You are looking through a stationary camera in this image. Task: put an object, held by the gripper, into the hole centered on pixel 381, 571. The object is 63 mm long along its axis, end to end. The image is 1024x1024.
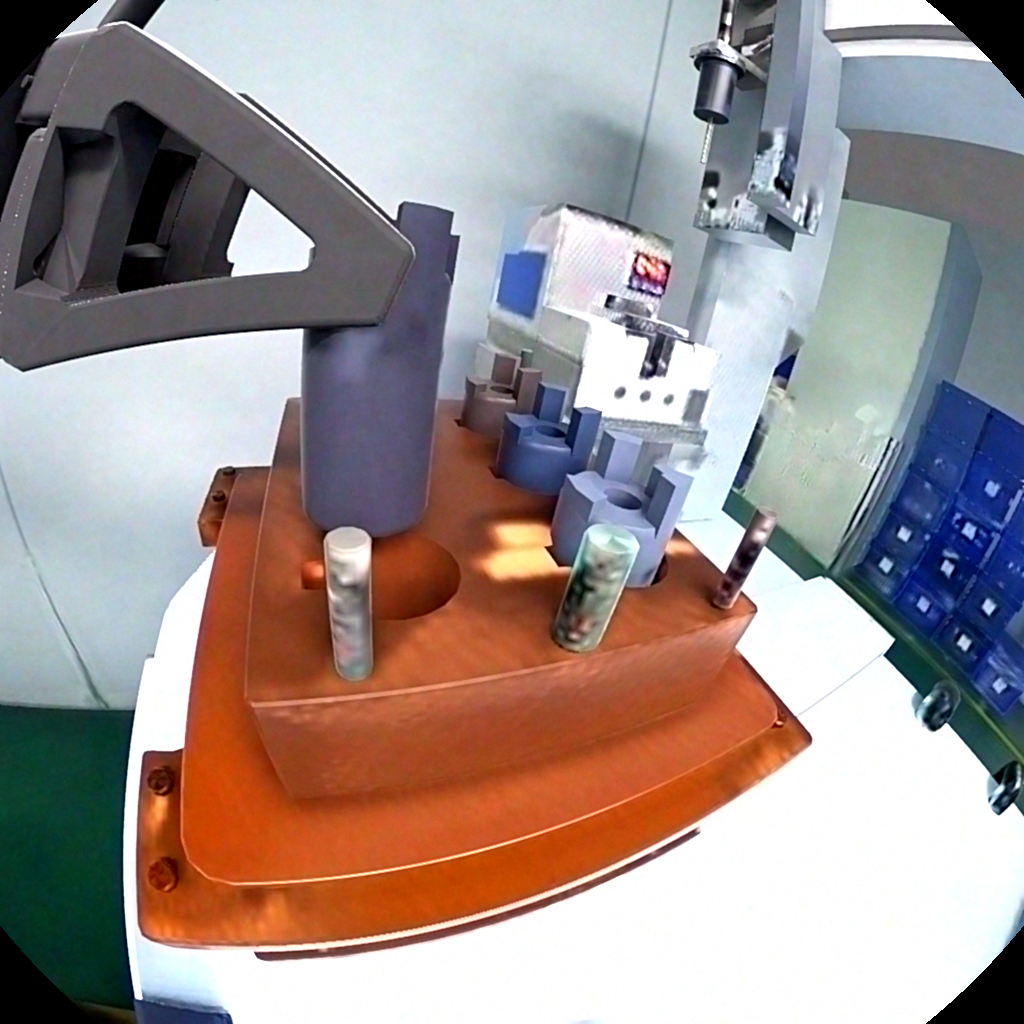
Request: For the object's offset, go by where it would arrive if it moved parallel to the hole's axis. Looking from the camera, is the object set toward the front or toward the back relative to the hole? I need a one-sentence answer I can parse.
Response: It is set toward the back.
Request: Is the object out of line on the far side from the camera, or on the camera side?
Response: On the far side from the camera, 16 mm.
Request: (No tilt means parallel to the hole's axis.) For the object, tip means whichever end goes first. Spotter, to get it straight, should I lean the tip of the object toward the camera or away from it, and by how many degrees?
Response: Away from the camera, 4°
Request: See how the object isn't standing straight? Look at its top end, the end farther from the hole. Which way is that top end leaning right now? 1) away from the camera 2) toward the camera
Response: 1
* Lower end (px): [364, 505]
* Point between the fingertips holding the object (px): [414, 289]
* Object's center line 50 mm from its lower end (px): [380, 274]
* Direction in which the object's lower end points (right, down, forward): [-0.16, 0.88, 0.44]
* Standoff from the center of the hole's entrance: 6 mm
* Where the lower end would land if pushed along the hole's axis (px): [364, 527]
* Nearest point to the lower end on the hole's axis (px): [381, 548]
